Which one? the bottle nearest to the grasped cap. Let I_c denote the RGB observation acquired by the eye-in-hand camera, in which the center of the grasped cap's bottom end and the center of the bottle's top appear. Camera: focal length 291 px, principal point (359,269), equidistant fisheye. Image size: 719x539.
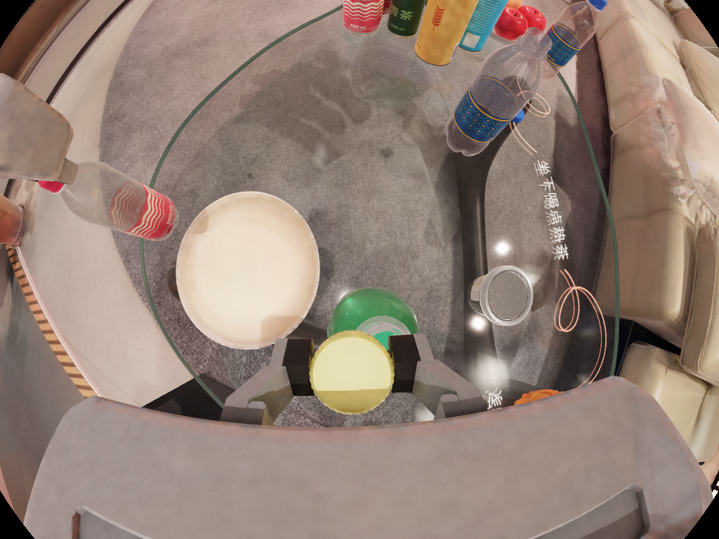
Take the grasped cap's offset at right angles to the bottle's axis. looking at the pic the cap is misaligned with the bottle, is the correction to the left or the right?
to the right

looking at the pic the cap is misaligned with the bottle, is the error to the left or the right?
to the left

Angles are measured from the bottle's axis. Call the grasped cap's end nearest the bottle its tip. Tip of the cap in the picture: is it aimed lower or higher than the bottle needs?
lower

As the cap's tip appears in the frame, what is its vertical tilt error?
Tip tilted down

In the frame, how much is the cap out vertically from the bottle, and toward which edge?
2 mm, toward the bottom edge

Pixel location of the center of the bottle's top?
(386,354)

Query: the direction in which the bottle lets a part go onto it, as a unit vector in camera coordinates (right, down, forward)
[-0.04, 0.07, 1.00]

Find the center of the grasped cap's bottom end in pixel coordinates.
(351,367)

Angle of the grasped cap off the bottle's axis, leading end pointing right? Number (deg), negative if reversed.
1

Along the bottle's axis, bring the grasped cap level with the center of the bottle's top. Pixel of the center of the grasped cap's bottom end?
(351,359)

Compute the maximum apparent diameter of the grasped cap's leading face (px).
75 px

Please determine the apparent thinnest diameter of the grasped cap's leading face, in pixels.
72 px
